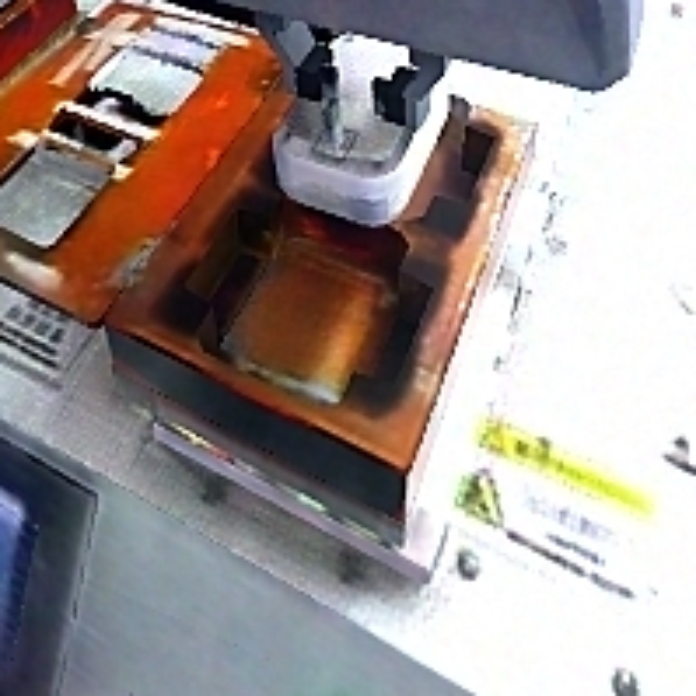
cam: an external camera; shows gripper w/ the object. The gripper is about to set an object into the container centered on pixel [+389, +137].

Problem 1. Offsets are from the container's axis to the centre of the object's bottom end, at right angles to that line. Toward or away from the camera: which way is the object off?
Toward the camera
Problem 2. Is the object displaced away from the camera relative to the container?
No
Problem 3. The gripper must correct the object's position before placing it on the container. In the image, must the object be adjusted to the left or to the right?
To the right
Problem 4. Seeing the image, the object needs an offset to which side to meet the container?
The right
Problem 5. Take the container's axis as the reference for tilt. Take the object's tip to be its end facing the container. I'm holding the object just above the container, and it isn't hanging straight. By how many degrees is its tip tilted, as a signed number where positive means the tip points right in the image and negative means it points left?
4°
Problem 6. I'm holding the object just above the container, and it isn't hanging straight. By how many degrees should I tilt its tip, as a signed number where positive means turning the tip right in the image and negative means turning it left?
-4°
